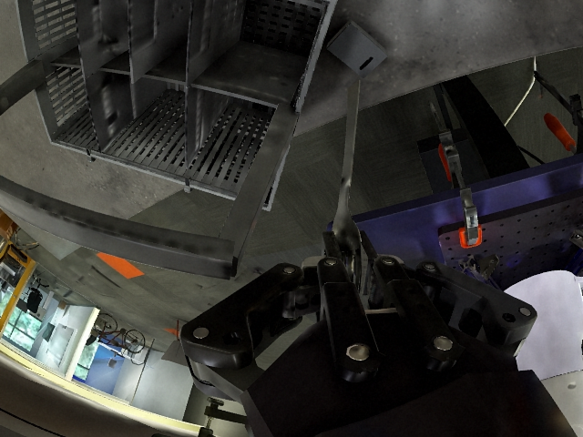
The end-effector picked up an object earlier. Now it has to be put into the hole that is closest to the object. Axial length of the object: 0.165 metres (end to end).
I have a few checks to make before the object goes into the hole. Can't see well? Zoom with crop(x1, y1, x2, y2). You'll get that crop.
crop(300, 30, 410, 140)
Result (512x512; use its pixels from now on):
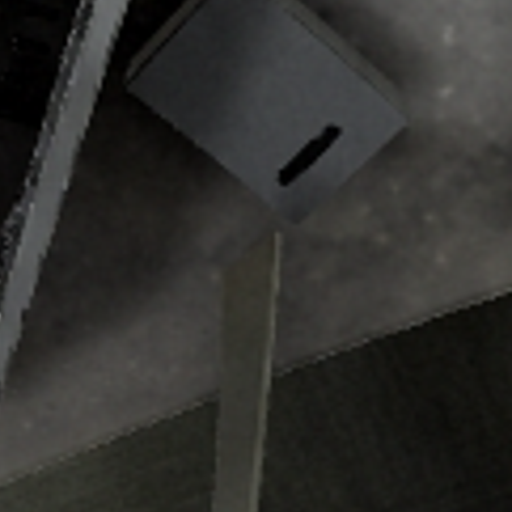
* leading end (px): (251,253)
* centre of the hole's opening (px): (308,155)
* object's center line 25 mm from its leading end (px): (250,354)
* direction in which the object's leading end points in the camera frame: [0.14, -0.92, 0.37]
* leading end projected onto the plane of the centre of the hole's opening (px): (252,230)
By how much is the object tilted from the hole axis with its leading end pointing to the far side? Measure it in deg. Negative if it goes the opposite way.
-18
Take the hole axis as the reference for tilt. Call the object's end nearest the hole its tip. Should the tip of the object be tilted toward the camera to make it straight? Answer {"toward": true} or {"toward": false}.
{"toward": false}
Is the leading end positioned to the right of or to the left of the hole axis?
left
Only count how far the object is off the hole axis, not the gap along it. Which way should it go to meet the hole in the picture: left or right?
Right
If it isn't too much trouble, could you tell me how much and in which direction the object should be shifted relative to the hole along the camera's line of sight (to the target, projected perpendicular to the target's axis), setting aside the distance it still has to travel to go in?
14.6 mm toward the camera
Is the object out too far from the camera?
Yes
